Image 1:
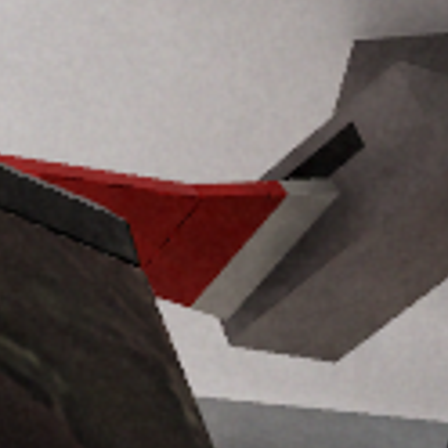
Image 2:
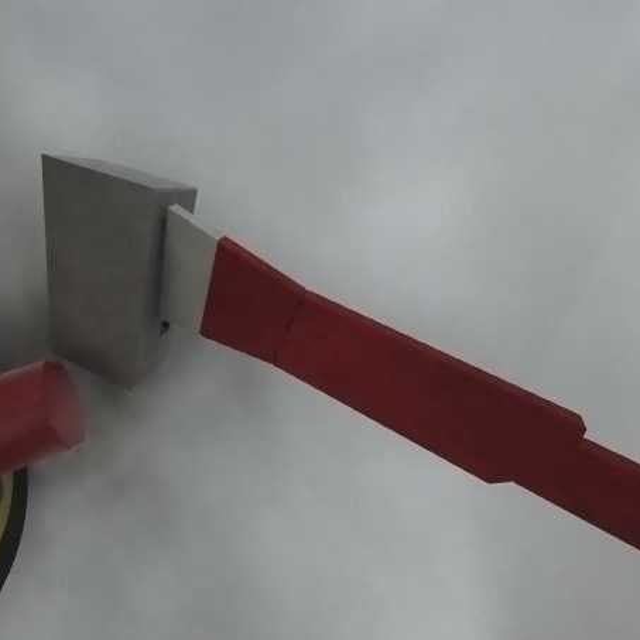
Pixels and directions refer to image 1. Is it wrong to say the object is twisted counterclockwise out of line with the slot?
No
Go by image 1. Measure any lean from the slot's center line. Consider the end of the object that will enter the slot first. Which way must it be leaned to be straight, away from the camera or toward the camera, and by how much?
Toward the camera, 8°
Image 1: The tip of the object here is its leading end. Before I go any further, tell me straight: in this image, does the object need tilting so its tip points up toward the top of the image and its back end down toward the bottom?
No
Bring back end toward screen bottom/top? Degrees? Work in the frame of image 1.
Toward screen top, 3°
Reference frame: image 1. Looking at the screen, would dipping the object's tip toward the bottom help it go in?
Yes
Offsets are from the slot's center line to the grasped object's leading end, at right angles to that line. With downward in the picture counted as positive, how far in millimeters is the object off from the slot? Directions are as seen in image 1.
+9 mm
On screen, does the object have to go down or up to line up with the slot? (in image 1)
Up
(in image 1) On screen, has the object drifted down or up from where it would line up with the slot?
Down
